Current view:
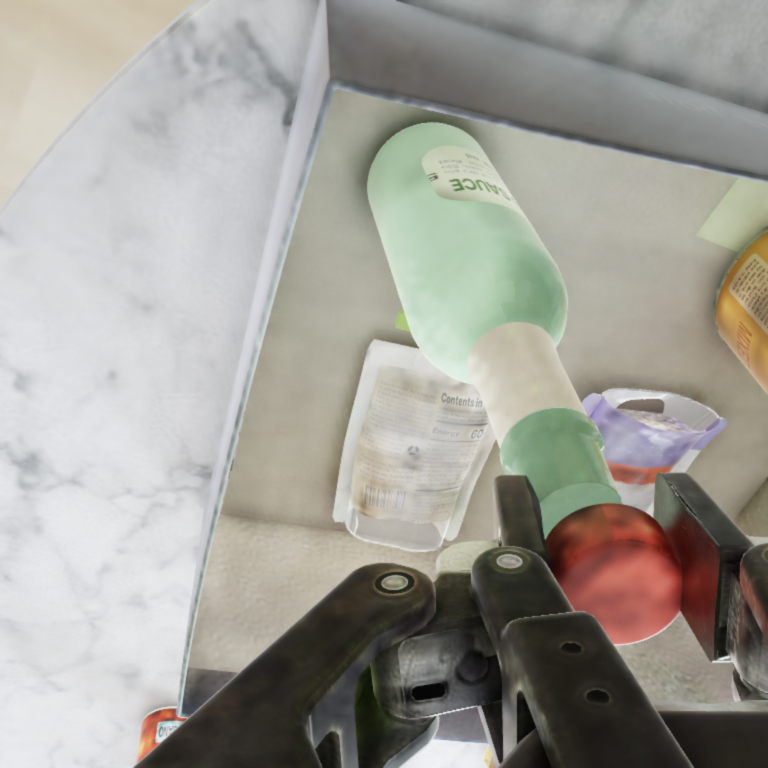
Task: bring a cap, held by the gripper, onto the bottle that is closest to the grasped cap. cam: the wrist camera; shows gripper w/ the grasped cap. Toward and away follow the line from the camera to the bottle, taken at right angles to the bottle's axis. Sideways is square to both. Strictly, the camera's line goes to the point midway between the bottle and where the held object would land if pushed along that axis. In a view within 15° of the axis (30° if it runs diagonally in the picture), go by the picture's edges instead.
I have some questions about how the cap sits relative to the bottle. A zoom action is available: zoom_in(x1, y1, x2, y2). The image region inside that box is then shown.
zoom_in(480, 440, 720, 680)
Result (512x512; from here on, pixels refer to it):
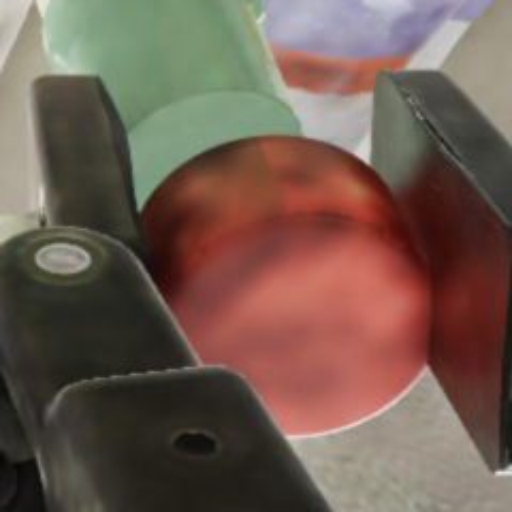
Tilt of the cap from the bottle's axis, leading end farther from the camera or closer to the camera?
Farther
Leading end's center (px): [265, 246]
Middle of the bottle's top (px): [207, 161]
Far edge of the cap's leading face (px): [304, 347]
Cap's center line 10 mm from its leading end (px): [290, 310]
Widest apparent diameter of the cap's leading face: 273 px
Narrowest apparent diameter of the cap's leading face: 216 px
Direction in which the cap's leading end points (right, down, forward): [0.03, -0.39, 0.92]
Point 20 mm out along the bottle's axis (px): [267, 319]
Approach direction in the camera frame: [-0.09, -0.61, 0.79]
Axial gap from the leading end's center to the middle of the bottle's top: 12.1 mm
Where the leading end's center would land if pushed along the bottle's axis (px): [229, 155]
